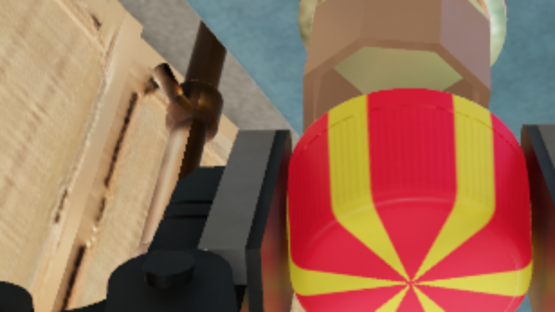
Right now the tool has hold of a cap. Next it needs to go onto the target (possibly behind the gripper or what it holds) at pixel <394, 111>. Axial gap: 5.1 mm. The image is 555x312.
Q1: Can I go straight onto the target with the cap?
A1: Not yet. Tilt the cap's back end 4° left and 3° to the far side, pivoting on its leading end. Move the cap 2 mm left and 7 mm to the near side. Then push it straight on.
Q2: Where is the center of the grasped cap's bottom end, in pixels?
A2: (406, 179)
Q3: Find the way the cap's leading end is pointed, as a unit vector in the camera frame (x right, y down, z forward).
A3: [0.01, -0.58, 0.81]
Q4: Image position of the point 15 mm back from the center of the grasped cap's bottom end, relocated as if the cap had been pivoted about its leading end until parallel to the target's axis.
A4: (401, 267)
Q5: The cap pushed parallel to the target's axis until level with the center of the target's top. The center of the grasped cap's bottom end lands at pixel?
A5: (408, 152)
